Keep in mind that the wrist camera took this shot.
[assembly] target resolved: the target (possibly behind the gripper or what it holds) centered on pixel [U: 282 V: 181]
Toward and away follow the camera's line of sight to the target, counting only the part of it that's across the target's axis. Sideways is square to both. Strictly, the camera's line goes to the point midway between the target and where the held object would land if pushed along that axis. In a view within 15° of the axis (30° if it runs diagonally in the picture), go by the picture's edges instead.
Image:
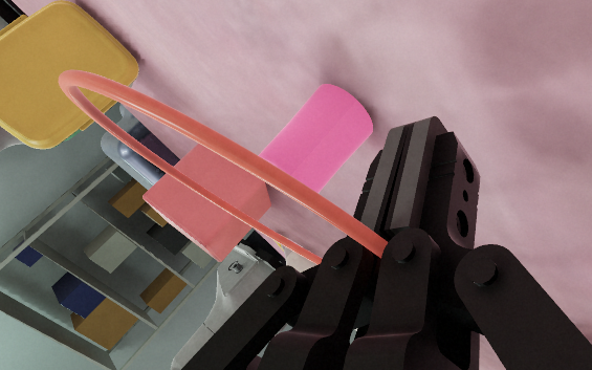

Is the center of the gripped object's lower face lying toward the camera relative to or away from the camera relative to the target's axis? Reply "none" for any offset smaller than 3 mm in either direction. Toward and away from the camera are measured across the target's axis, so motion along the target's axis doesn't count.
Toward
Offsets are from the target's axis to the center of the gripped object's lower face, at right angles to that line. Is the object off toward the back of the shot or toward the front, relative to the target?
Toward the front
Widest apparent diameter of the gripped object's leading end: 456 px
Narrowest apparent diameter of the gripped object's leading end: 58 px
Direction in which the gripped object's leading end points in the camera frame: [0.48, -0.82, 0.32]
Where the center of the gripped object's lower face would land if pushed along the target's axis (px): [296, 180]
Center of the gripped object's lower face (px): [270, 209]
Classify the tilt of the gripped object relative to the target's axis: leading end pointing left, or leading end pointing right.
Left
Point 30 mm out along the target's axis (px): [229, 240]
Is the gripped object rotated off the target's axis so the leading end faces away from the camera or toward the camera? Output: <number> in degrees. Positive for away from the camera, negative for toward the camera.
-4
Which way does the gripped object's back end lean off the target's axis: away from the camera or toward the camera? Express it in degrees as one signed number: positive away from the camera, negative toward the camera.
4
